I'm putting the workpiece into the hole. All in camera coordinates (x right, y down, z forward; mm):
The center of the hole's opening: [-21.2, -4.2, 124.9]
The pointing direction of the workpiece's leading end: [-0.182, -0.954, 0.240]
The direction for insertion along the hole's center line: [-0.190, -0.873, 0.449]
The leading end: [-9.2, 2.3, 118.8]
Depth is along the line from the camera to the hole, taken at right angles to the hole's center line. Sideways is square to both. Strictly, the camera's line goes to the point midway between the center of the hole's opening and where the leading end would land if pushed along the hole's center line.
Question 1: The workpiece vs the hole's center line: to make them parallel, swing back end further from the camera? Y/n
no
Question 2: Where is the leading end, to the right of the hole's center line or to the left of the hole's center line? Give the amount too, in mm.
right, 10.0 mm
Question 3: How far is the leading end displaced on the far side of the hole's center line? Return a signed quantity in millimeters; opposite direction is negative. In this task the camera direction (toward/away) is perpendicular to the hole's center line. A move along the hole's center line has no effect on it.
-2.8
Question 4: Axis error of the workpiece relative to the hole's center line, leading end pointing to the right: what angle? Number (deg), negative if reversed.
0
